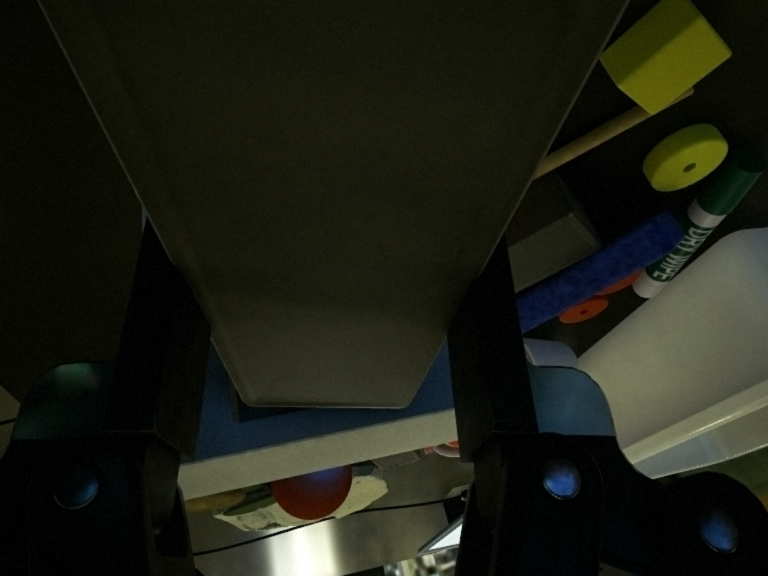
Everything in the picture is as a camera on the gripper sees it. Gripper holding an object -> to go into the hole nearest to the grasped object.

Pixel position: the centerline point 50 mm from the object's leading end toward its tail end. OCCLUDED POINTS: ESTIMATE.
[331, 280]
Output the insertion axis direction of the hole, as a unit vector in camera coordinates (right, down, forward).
[-0.10, 0.51, 0.85]
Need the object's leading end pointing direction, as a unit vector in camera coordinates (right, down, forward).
[-0.10, 0.45, 0.89]
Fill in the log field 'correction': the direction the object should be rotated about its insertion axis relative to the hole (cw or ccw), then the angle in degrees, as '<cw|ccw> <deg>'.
ccw 12
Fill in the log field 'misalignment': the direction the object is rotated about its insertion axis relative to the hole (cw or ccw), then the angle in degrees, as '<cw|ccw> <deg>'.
cw 12
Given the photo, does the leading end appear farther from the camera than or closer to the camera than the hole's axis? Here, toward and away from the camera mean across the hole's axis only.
Closer
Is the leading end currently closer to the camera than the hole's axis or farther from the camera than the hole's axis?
Closer
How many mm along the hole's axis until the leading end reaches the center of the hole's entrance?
2.9 mm
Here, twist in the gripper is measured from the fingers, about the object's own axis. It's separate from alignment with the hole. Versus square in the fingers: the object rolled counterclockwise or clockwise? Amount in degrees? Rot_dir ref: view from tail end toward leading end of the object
Clockwise, 1°
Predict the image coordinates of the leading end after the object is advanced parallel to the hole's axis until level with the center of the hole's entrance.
[329, 364]
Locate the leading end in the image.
[329, 360]
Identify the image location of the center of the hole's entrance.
[311, 358]
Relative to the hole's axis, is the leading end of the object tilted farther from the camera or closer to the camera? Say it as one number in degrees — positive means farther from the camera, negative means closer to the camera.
4
